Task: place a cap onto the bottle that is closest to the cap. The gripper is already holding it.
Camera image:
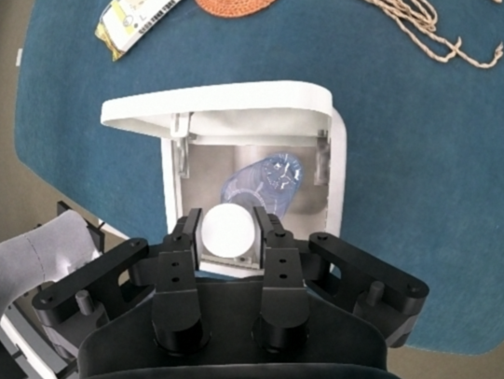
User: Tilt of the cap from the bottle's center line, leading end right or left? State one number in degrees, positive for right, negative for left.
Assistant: -22
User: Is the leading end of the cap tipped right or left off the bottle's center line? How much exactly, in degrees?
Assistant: left, 22 degrees
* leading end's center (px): [228, 227]
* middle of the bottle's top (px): [245, 208]
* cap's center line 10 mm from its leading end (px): [228, 234]
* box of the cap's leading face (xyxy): [202, 203, 253, 250]
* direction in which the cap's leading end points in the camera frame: [-0.01, -0.21, 0.98]
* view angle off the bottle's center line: 26 degrees
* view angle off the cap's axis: 24 degrees
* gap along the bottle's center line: 35.3 mm
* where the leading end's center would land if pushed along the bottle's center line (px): [245, 209]
